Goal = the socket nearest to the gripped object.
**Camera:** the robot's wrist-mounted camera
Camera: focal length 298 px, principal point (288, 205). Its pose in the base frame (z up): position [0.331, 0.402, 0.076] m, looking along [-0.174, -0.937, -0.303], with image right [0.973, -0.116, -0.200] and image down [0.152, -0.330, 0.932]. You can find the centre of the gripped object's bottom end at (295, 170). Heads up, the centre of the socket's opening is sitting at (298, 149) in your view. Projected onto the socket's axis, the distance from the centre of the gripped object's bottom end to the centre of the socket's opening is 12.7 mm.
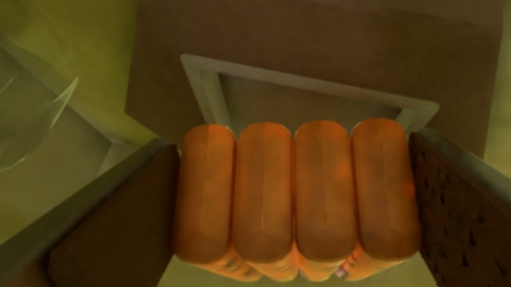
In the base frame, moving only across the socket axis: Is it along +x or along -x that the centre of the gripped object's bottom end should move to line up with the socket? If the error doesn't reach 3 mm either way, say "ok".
ok
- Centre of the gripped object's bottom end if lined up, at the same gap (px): (292, 176)
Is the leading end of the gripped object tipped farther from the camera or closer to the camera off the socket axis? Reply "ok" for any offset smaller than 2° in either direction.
ok
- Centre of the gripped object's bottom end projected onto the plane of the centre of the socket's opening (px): (301, 142)
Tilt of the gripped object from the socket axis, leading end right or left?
Left
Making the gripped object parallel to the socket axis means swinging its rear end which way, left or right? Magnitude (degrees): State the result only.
12° left
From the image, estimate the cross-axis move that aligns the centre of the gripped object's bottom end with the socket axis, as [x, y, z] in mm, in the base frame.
[-1.8, -5.8, 0.0]
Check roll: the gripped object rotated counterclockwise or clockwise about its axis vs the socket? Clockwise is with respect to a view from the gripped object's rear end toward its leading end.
Counterclockwise
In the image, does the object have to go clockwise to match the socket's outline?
Yes.
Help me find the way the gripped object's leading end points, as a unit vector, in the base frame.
[-0.21, 0.02, -0.98]
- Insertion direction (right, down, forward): [0.20, -0.93, 0.30]
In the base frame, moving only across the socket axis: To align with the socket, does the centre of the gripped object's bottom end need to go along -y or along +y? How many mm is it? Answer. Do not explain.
5.8 mm -y
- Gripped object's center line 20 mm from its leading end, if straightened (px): (285, 218)
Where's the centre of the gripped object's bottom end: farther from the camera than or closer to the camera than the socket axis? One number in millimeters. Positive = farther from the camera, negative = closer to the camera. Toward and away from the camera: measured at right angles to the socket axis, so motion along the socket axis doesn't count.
-6.0
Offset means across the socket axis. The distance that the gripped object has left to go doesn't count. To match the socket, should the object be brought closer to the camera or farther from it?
Farther
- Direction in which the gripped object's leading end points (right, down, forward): [-0.01, -0.95, 0.31]
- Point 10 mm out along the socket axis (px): (294, 170)
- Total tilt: 12°
